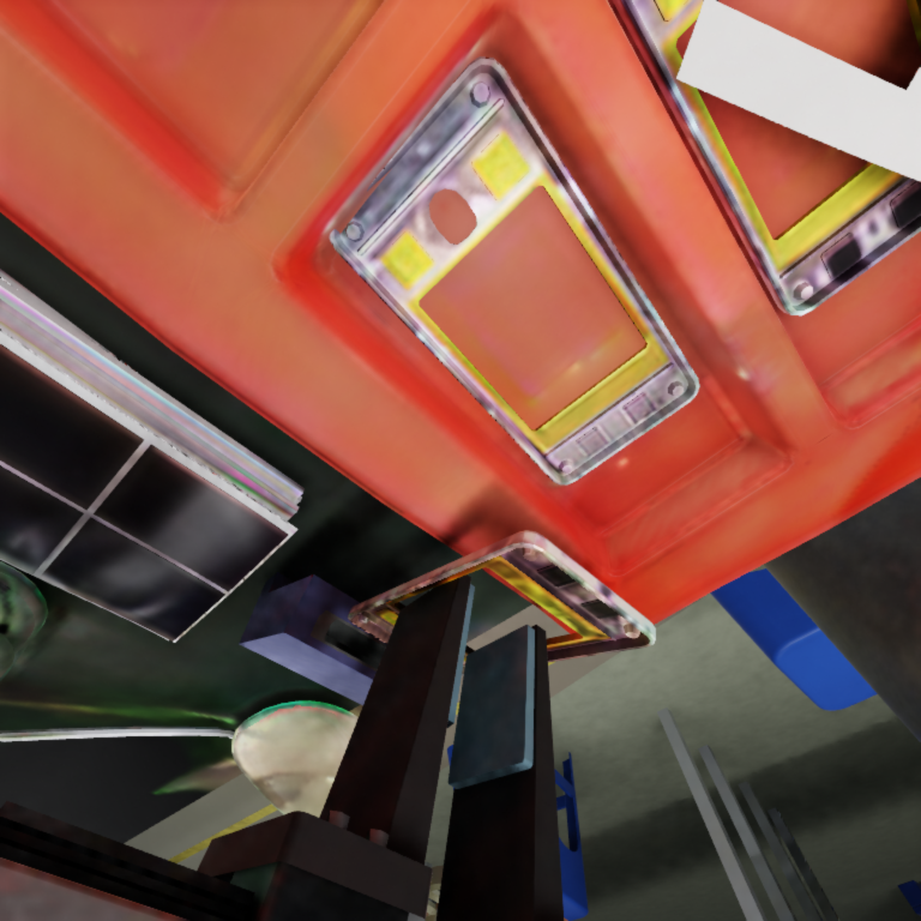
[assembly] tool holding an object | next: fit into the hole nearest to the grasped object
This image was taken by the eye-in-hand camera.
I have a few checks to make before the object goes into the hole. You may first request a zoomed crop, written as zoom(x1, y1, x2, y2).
zoom(250, 360, 780, 890)
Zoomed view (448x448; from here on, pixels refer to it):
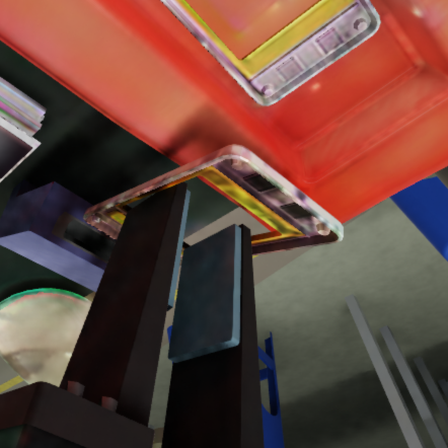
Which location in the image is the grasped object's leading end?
(125,239)
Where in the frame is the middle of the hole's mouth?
(112,252)
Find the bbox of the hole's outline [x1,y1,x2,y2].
[62, 217, 155, 284]
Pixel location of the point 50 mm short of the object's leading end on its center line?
(195,220)
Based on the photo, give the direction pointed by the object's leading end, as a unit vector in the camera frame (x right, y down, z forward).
[-0.60, 0.42, 0.68]
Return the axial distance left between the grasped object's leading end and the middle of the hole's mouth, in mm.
13.3 mm
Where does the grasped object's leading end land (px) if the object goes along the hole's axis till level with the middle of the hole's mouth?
(108,242)
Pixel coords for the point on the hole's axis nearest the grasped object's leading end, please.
(129,250)
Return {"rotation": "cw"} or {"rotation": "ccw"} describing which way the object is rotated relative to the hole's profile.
{"rotation": "cw"}
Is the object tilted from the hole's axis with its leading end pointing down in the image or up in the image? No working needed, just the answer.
Down
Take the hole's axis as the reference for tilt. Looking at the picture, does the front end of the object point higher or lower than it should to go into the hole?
lower
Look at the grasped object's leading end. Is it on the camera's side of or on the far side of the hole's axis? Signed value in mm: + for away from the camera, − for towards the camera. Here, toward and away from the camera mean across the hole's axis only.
-1.6
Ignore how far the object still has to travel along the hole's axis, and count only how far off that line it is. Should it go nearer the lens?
No
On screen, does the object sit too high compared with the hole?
Yes
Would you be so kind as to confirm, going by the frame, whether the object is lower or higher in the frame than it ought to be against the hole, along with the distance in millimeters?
Higher, 4.6 mm
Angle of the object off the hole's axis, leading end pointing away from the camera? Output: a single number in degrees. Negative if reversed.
5
